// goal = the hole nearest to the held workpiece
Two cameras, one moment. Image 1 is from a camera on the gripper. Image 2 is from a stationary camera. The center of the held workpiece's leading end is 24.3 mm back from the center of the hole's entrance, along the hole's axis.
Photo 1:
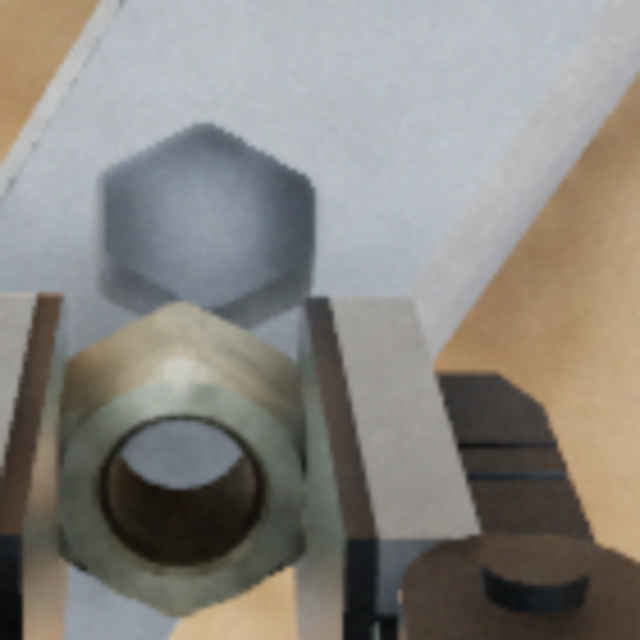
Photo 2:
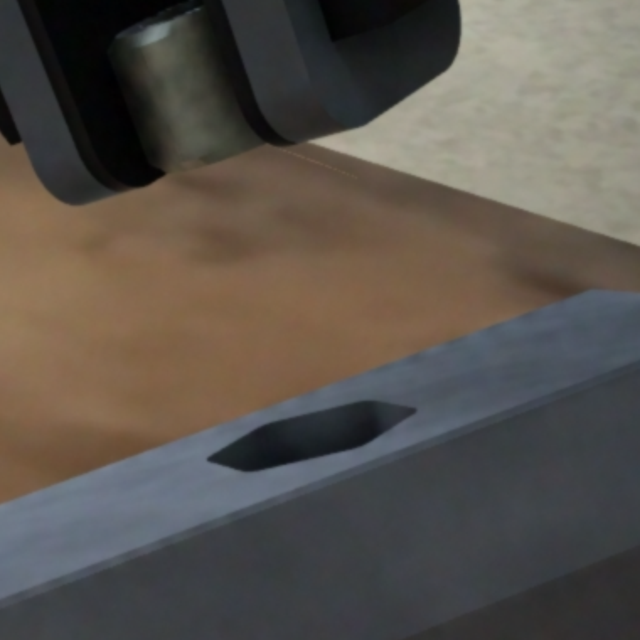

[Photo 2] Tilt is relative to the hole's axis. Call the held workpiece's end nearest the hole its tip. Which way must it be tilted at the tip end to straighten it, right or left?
left
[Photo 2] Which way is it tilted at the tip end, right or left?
right
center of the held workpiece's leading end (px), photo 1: (180, 421)
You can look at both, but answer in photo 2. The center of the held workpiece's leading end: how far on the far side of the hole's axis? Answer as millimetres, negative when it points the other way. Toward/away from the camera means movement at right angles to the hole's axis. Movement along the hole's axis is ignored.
1.3
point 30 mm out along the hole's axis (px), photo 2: (222, 68)
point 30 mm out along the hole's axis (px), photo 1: (174, 442)
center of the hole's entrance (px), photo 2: (310, 435)
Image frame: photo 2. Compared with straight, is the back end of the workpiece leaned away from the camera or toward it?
Toward the camera
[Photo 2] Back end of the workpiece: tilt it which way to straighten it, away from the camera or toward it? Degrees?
Away from the camera, 2°
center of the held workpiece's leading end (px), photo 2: (251, 136)
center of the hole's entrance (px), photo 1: (203, 237)
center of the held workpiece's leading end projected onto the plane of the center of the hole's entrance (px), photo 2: (321, 428)
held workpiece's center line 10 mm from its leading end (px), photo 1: (181, 489)
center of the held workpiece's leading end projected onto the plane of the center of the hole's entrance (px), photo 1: (203, 258)
